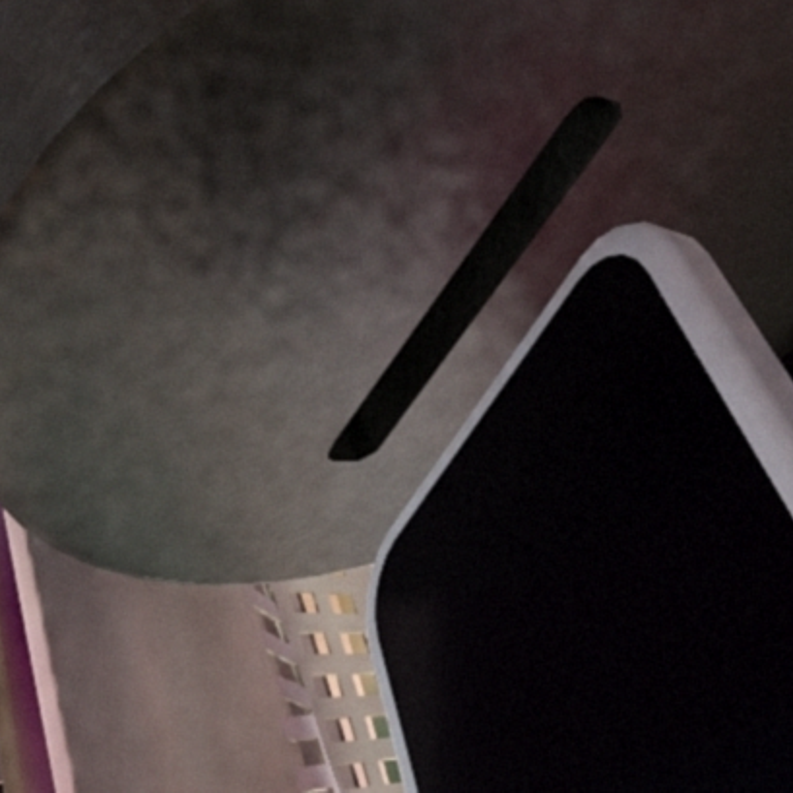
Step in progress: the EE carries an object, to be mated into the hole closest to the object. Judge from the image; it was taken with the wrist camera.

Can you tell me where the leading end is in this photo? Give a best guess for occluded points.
[500, 401]

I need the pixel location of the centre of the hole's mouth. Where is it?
[465, 294]

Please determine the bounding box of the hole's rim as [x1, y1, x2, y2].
[333, 100, 619, 461]

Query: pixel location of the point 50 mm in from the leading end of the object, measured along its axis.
[628, 716]

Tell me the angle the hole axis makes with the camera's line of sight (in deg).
55°

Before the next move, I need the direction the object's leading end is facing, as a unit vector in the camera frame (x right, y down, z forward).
[-0.29, -0.57, 0.76]

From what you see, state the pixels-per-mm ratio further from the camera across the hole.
3.7

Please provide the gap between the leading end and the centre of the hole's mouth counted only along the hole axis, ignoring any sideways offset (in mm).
23 mm

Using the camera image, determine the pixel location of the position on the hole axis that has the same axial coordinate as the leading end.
[530, 408]

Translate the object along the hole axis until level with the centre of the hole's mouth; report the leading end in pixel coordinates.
[436, 286]

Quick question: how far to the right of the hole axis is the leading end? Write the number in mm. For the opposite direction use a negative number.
-3

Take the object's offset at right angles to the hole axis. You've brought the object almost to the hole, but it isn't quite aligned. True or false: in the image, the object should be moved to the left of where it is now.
False

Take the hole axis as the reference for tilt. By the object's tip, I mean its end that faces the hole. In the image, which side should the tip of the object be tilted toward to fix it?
Left

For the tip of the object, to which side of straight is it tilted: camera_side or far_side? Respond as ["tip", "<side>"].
["tip", "far_side"]

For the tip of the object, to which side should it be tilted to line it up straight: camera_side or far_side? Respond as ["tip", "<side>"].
["tip", "camera_side"]

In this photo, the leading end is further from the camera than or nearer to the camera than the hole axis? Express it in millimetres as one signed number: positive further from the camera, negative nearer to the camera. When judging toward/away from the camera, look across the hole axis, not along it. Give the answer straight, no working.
-6
